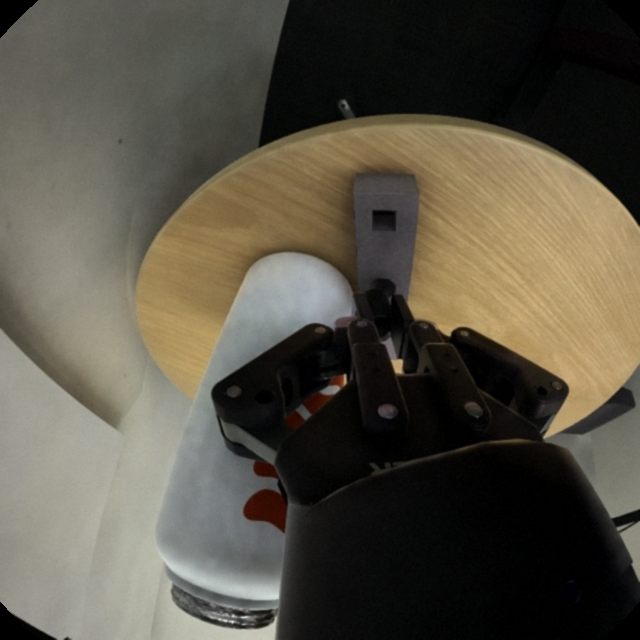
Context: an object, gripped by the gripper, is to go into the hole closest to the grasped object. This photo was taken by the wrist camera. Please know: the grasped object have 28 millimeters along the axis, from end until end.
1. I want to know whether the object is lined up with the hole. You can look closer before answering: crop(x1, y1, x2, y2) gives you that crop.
crop(320, 230, 420, 330)
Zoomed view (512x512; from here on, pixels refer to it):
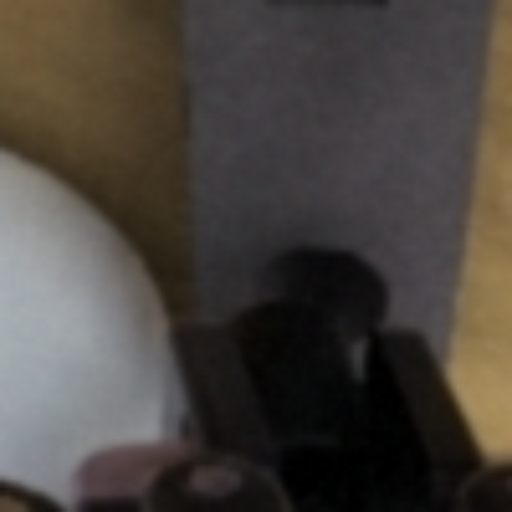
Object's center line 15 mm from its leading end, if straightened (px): (277, 439)
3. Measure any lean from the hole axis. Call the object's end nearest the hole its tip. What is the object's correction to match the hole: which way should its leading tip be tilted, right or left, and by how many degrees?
Right, 7 degrees
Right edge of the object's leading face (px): (346, 340)
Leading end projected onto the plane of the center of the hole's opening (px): (284, 292)
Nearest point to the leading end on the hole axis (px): (316, 353)
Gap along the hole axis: 8.8 mm
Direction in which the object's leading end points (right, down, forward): [0.03, -0.77, 0.64]
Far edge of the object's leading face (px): (281, 387)
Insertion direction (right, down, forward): [0.15, -0.77, 0.61]
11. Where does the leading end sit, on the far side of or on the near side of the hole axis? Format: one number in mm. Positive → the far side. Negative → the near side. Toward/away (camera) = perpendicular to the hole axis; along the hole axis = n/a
-1.4
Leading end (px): (282, 343)
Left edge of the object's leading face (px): (216, 347)
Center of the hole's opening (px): (316, 301)
